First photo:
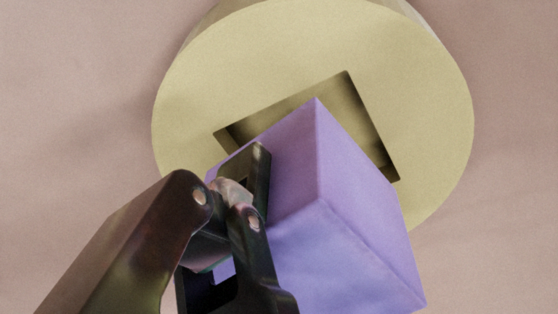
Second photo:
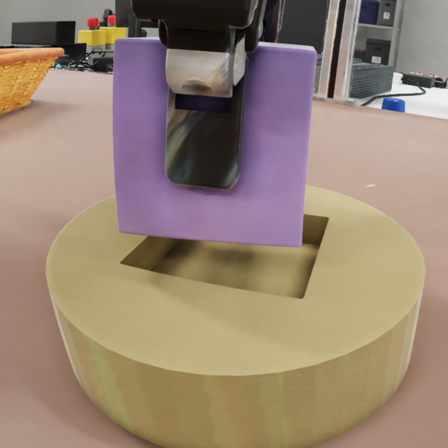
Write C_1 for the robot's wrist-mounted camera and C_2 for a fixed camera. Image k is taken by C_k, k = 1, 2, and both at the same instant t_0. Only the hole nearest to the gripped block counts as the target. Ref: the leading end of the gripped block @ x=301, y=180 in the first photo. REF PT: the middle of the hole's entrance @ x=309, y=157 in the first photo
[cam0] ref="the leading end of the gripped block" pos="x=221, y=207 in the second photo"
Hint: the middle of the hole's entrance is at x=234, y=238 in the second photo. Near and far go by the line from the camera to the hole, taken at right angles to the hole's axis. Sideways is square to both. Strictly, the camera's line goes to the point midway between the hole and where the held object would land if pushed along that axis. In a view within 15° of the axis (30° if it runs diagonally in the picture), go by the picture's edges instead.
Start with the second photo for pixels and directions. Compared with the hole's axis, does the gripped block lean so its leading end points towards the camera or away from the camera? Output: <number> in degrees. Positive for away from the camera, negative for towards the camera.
-1
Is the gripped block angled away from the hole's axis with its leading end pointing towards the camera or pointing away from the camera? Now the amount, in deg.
towards, 1 degree
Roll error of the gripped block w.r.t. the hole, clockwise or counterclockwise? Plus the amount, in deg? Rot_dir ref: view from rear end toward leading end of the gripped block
counterclockwise, 11 degrees
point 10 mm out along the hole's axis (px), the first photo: x=309, y=170
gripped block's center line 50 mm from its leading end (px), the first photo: x=300, y=269
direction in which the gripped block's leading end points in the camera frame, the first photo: [0.05, -0.58, 0.81]
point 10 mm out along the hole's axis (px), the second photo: x=234, y=215
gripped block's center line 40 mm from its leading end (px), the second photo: x=224, y=100
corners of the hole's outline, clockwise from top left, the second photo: x=118, y=263, x=191, y=197, x=329, y=217, x=303, y=299
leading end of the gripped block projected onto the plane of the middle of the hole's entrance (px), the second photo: x=222, y=237
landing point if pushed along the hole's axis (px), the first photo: x=301, y=162
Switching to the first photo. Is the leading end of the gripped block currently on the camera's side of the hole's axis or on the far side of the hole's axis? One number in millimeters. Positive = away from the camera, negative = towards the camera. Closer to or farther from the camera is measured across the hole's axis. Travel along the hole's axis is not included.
+3
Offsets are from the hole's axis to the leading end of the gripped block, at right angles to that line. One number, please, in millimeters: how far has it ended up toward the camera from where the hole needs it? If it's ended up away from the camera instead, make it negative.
-3 mm
